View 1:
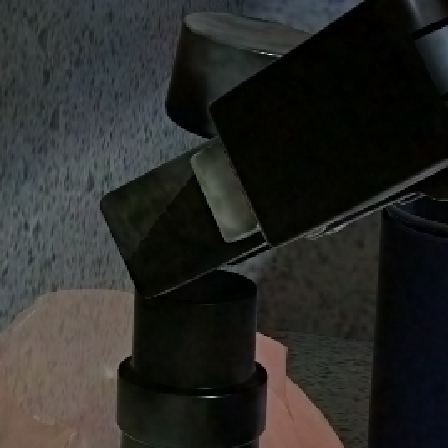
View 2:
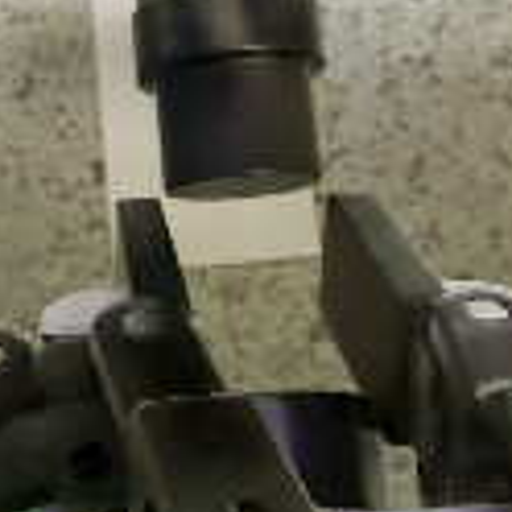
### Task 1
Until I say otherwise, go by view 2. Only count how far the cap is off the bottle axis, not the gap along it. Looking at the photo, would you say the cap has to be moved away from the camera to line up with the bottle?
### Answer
Yes

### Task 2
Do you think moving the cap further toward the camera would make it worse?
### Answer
Yes

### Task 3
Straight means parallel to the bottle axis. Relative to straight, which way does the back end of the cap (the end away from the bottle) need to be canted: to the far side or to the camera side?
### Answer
Far side
